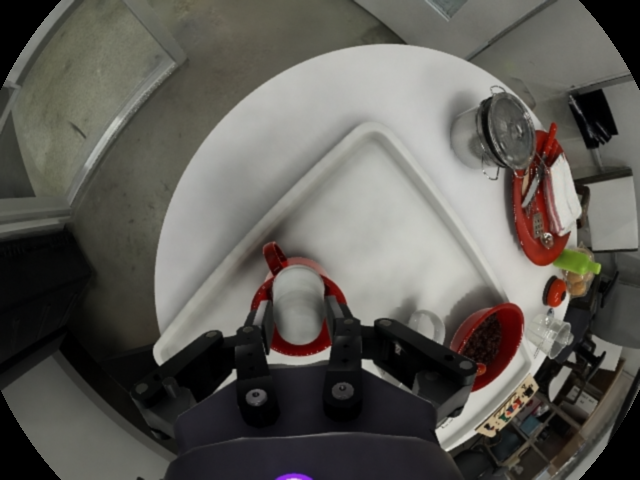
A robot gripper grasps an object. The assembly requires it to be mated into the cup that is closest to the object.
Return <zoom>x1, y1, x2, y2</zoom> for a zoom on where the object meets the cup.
<zoom>150, 170, 380, 400</zoom>
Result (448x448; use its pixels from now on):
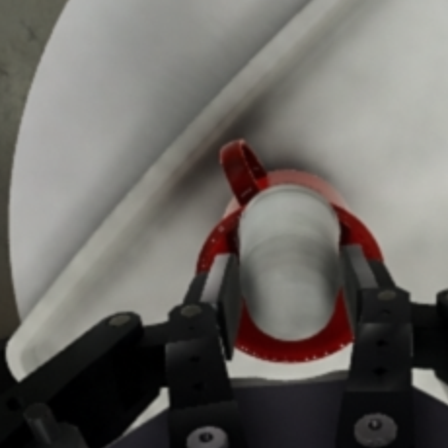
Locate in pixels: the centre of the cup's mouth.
[291, 288]
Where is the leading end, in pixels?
[289, 232]
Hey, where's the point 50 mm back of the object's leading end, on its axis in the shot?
[290, 280]
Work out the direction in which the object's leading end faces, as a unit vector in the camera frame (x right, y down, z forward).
[-0.09, -0.15, 0.98]
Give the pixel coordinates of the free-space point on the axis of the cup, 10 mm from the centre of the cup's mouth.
[292, 298]
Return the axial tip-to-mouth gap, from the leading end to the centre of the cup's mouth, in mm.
1.8 mm
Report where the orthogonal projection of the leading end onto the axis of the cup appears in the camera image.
[291, 290]
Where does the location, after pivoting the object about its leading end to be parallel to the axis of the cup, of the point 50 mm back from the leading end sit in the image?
[291, 279]
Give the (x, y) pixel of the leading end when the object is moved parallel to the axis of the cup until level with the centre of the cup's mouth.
[289, 230]
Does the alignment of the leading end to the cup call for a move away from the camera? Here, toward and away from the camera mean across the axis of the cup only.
Yes
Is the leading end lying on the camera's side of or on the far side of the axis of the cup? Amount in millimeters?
Camera's side, 29.6 mm
